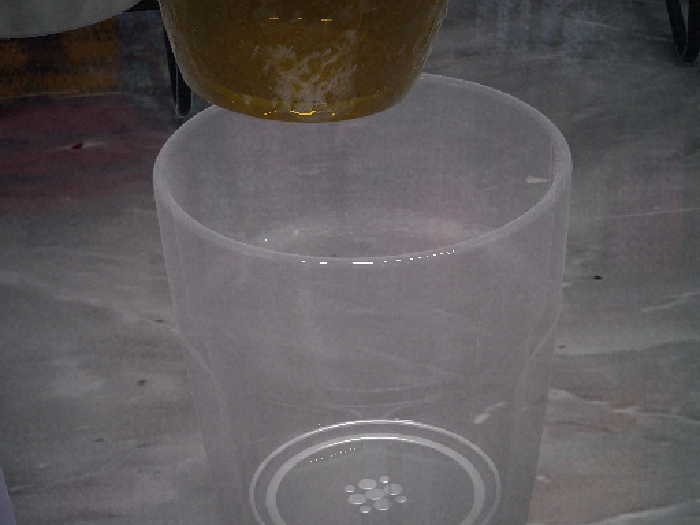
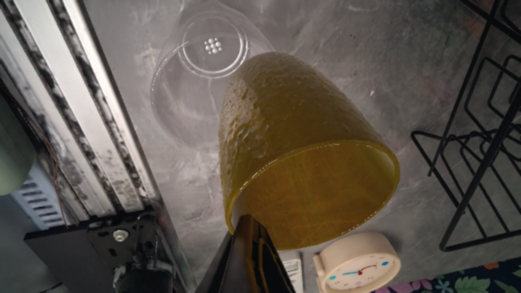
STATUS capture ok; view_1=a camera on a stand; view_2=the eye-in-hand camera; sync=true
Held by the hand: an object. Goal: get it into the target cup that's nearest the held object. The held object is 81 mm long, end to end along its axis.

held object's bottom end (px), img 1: [298, 77]
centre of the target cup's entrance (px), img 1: [362, 159]
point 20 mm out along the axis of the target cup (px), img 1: [358, 68]
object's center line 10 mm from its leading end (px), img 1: [300, 32]
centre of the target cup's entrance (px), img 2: [223, 101]
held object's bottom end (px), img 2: [268, 88]
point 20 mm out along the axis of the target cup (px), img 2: [227, 120]
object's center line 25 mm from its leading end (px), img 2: [279, 116]
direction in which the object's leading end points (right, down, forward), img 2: [-0.22, -0.70, 0.68]
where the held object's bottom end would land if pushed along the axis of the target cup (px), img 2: [266, 83]
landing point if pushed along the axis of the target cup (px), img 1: [299, 107]
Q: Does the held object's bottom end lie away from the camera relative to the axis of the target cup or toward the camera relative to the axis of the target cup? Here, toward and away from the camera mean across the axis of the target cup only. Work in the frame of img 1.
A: away
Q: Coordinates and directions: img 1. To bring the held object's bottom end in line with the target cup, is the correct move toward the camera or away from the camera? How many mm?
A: toward, 24.7 mm
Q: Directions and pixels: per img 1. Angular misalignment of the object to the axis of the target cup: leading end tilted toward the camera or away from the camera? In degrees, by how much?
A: toward, 2.5°
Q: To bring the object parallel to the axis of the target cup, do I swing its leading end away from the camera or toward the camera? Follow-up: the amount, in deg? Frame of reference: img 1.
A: away, 2.5°
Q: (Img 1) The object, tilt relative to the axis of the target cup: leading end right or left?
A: left
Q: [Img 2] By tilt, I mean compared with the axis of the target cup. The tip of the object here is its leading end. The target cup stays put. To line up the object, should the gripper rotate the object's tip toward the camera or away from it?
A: Rotate the tip 5.9° away from the camera.
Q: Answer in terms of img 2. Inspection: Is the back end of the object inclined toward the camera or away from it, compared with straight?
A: The back end is inclined 5.9° away from the camera.
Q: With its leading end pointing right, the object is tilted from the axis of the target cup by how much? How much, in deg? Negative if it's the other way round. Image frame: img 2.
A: -0.7
